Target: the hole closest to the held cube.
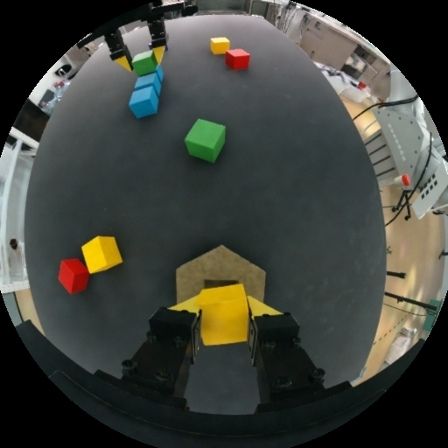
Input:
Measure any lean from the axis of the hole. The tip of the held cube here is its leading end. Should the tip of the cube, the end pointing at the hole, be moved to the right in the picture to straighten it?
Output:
No
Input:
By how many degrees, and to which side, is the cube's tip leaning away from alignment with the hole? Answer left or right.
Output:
3.7 degrees, right
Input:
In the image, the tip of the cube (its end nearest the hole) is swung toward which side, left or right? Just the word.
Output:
right
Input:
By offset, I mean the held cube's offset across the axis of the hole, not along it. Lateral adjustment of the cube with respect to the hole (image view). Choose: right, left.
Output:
Left
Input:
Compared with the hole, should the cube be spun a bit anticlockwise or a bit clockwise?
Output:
clockwise
